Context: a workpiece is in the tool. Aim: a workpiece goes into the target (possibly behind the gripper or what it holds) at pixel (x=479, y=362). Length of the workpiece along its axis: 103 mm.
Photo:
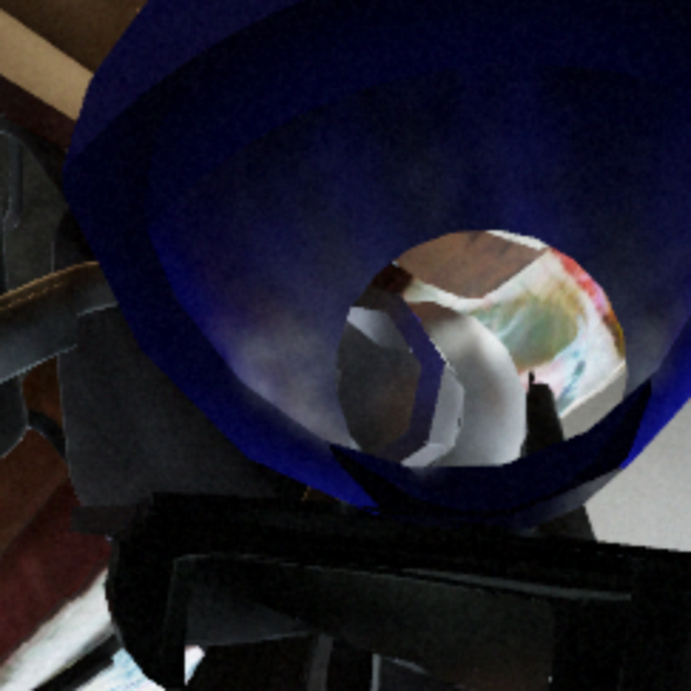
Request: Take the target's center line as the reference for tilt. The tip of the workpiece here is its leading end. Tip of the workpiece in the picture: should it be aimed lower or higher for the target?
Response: higher

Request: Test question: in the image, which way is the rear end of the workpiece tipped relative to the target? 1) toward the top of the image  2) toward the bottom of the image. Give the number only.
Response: 1

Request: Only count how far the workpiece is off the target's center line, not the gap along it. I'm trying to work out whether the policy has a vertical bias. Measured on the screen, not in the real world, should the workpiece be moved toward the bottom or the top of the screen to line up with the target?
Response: Bottom

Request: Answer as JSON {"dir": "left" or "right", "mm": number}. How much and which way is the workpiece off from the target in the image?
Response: {"dir": "left", "mm": 9.4}
